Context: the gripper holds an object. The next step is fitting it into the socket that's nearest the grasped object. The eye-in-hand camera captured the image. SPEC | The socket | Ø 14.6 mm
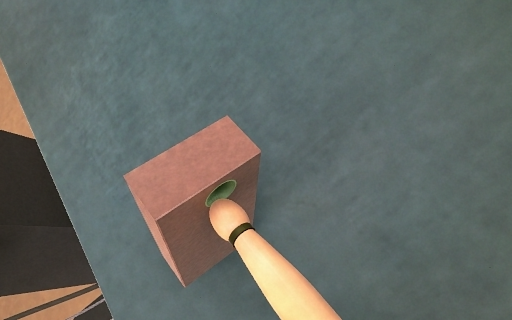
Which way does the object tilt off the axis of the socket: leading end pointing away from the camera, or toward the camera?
Away
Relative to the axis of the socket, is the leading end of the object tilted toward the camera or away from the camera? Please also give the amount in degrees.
10 degrees away
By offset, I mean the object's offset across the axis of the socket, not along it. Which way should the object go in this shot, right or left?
It should go right.
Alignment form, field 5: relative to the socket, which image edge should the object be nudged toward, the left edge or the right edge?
Right edge
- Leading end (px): (215, 203)
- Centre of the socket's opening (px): (221, 193)
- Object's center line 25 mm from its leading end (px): (250, 245)
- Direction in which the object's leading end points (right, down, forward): [-0.60, -0.59, 0.54]
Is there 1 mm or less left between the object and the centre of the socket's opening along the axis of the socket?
Yes
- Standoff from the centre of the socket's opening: 0.7 mm
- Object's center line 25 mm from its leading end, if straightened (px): (252, 248)
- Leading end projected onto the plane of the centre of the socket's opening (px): (214, 201)
